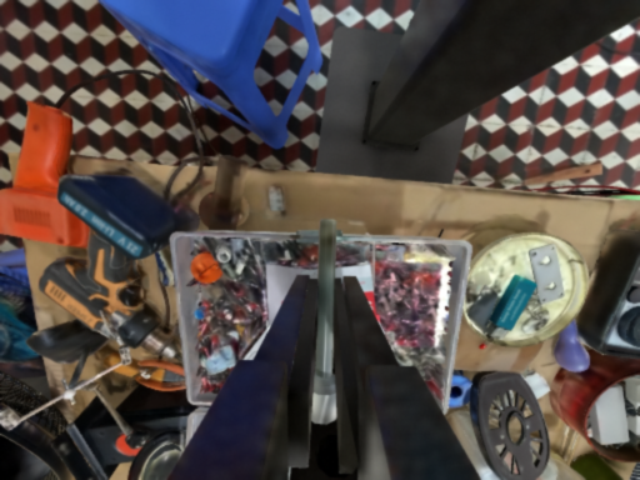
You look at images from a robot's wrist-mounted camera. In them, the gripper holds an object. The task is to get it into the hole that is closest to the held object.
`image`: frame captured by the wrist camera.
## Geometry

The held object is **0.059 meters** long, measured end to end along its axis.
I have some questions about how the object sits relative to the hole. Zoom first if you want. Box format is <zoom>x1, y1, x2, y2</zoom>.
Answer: <zoom>190, 210, 460, 480</zoom>
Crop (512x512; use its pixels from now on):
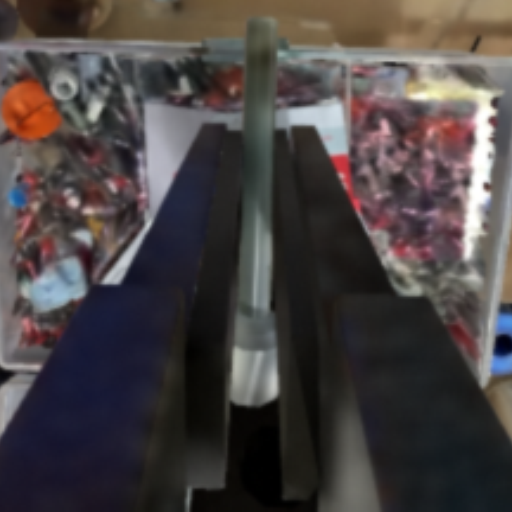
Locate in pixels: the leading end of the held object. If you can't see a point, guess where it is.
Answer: (248, 387)
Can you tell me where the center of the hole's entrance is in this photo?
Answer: (276, 463)
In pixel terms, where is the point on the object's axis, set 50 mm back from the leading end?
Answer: (265, 75)
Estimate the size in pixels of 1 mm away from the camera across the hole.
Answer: 6.1
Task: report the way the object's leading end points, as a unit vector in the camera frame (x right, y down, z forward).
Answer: [-0.05, 1.00, 0.05]
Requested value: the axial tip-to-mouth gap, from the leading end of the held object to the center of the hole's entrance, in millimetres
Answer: 20.5 mm
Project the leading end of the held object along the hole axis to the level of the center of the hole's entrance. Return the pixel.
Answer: (243, 488)
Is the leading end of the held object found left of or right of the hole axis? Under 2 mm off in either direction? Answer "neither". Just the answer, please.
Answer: Left
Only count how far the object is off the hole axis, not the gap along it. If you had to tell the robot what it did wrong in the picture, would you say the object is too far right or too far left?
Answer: I'd say it's too far left.
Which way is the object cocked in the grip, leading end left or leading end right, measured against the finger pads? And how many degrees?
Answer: Left, 1°
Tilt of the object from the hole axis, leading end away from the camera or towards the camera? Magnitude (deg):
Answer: Towards, 8°
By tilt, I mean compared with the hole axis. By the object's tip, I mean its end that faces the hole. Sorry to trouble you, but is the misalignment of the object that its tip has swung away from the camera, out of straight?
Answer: No
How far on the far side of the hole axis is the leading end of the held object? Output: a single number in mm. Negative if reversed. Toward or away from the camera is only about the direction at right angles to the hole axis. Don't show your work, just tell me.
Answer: -4.7
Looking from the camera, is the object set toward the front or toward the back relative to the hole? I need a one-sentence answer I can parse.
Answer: It is set toward the front.
